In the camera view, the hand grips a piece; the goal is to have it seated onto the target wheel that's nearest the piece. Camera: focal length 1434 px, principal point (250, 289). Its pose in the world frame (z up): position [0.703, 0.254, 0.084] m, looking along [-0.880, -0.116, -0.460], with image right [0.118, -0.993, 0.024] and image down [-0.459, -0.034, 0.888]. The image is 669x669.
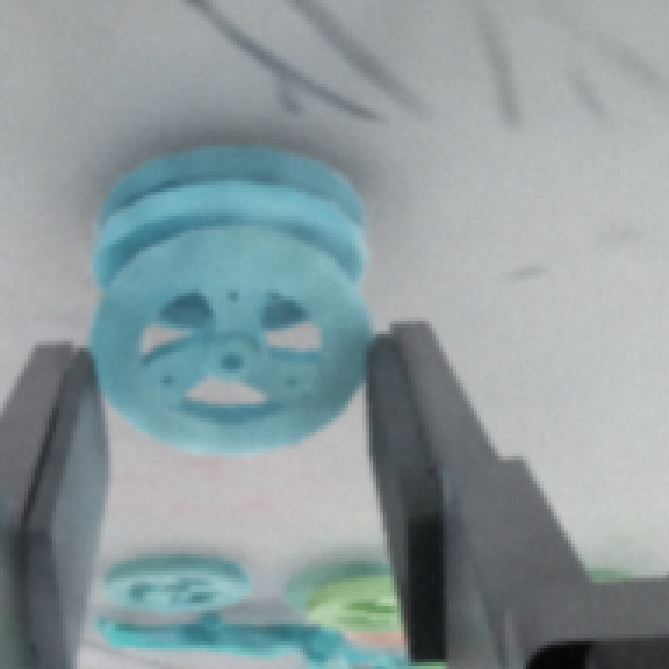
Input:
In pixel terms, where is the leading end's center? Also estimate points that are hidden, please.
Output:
(231, 332)
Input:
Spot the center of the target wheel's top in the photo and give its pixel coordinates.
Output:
(229, 284)
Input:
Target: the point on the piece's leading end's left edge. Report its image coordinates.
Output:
(92, 335)
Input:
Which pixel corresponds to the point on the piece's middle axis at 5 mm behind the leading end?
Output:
(231, 362)
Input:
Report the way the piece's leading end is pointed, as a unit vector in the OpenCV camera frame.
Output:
[-0.03, -0.62, 0.79]
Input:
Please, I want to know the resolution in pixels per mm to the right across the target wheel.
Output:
9.1
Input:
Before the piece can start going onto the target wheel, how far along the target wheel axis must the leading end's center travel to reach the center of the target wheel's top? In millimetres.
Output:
6 mm
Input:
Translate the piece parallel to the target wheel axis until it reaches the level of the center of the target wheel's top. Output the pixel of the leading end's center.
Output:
(230, 286)
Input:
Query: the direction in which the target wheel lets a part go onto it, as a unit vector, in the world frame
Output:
[0.00, 0.00, -1.00]
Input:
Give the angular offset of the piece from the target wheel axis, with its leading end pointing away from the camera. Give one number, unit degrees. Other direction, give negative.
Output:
25
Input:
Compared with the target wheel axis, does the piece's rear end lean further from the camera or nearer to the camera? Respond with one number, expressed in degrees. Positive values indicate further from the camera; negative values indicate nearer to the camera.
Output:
-25
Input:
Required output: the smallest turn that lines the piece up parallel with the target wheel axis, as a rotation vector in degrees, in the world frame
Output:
[3, -24, 0]
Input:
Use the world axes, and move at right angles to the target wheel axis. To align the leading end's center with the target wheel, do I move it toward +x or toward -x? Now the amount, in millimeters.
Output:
+x, 1 mm
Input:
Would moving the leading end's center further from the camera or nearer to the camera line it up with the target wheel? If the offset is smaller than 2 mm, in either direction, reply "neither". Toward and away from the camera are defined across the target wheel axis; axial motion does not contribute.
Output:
neither
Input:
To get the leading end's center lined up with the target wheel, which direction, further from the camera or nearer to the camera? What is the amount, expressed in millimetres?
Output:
nearer, 1 mm
